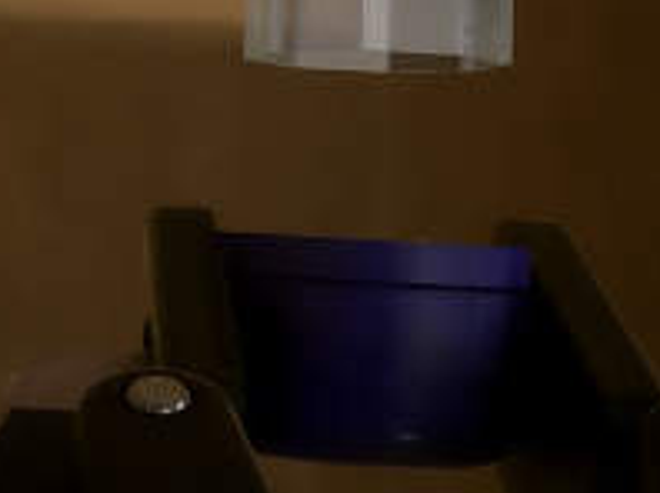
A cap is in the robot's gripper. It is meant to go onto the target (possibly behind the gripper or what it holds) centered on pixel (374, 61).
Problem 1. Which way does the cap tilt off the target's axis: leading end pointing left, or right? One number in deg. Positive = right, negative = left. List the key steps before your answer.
Leading end at [364, 239]
20 mm back along its center line: [356, 451]
If it were straight, that would be at [358, 450]
The difference has a component of 2.3 px left
At about 10.73 px/mm, that's 2.3 / 10.73 = 0.2 mm
Its back end leans asin(0.2 / 20) = 1° that way, so its leading end points right
Final answer: 1
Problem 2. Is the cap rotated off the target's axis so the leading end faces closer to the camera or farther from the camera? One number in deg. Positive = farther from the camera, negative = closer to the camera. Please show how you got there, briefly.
Leading end at [364, 239]
20 mm back along its center line: [356, 451]
If it were straight, that would be at [358, 450]
The difference has a component of 0.5 px closer to the camera
At about 1.51 px/mm, that's 0.5 / 1.51 = 0.3 mm
Its back end leans asin(0.3 / 20) = 1° that way, so its leading end points farther from the camera
Final answer: 1
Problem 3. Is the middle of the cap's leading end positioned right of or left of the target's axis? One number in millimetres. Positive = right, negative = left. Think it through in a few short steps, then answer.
Leading end at [364, 239], target at [374, 61]
Gap along the axis ≈ 17.3 mm
Pushed straight on, it lands at [369, 60]
Its miss has a component of 4.7 px left
Scale that way ≈ 10.46 px/mm
Offset = 4.7 / 10.46 = 0.4 mm
Final answer: -0.4
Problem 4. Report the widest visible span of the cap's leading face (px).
327 px
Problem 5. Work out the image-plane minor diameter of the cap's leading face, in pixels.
1 px
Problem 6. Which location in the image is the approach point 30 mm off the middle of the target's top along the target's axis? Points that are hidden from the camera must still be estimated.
[365, 371]
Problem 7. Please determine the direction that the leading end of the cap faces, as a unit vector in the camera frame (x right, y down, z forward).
[0.06, -0.99, 0.09]
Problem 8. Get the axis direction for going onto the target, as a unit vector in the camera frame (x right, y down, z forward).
[0.04, -1.00, 0.08]
